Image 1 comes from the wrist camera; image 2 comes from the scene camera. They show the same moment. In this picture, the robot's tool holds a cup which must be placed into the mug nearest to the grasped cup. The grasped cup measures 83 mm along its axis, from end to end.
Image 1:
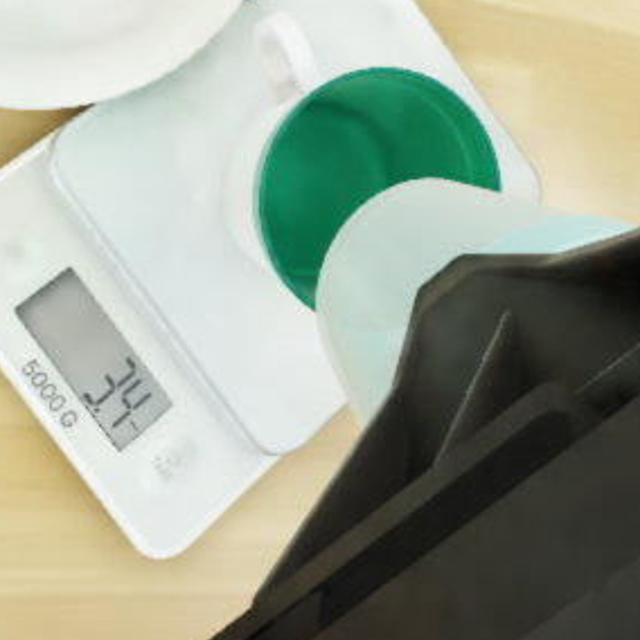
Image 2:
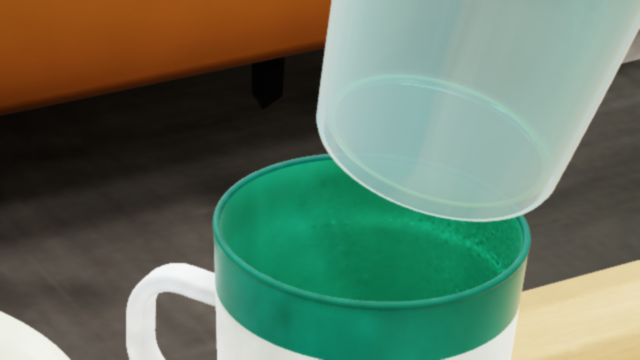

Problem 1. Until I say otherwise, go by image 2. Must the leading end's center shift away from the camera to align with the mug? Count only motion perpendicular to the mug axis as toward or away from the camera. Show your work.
Image 2: leading end at (435, 149), mug at (371, 223)
Image 1: leading end at (416, 284), mug at (387, 194)
Let g be the gap along the axis, d the offset away from image 2's camera, and s the offset to the right in image 2
s ≈ 13.2 mm
In image 2 it looks 17.4 mm out along the axis: 0.88 g + 0.47 d - 0.01 s = 17.4
In image 1 it looks 21.3 mm across the axis (down is positive): -0.81 d + 0.58 s = 21.3
Solving: g = 28.9 mm, d = -16.8 mm
=> yes

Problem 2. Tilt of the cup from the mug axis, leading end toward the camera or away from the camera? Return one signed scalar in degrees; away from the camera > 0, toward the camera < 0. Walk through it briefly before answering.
If it were straight, the cup would be seen about 64° from end-on
It's seen about 59° from end-on
Its back end leans 64 - 59 = 5° toward the camera, so its leading end points away from the camera
=> 5
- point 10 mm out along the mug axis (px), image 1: (398, 196)
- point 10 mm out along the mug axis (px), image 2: (374, 186)
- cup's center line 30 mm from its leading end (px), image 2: (472, 36)
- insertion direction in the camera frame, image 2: [-0.05, 0.89, 0.46]
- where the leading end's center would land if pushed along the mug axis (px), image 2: (426, 262)
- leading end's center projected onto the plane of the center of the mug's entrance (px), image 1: (380, 271)
